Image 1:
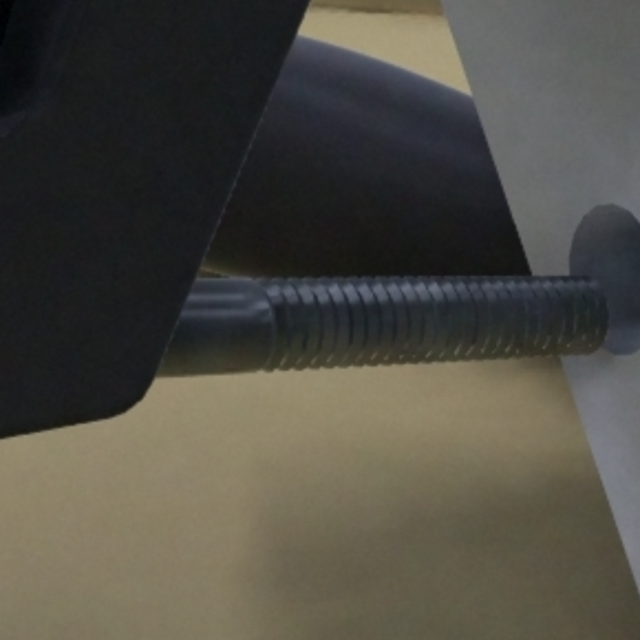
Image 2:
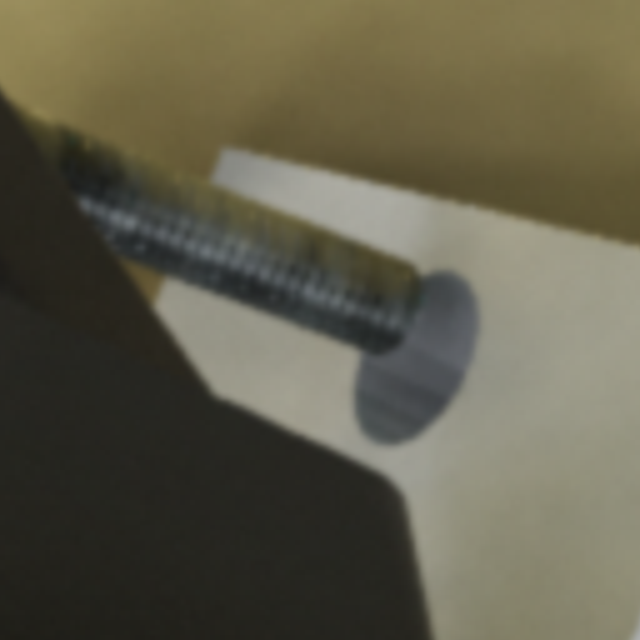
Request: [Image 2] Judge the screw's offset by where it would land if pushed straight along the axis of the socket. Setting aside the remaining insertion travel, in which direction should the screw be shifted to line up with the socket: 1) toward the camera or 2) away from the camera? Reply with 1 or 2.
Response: 1
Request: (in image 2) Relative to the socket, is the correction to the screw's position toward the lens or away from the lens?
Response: Toward the lens
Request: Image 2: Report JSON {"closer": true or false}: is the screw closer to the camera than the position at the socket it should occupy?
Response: {"closer": false}
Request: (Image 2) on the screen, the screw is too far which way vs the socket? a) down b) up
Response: b
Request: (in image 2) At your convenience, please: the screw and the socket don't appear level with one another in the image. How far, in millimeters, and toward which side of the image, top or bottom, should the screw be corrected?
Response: Toward the bottom, 1.7 mm
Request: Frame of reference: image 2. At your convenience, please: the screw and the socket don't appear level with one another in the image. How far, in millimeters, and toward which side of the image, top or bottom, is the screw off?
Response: Toward the top, 1.7 mm
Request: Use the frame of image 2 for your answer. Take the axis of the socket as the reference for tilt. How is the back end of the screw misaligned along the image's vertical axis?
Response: Tilted down
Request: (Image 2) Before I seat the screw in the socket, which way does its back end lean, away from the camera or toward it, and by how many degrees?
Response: Toward the camera, by 5 degrees.
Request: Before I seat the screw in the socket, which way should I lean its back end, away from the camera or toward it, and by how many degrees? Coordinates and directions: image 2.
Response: Away from the camera, by 5 degrees.
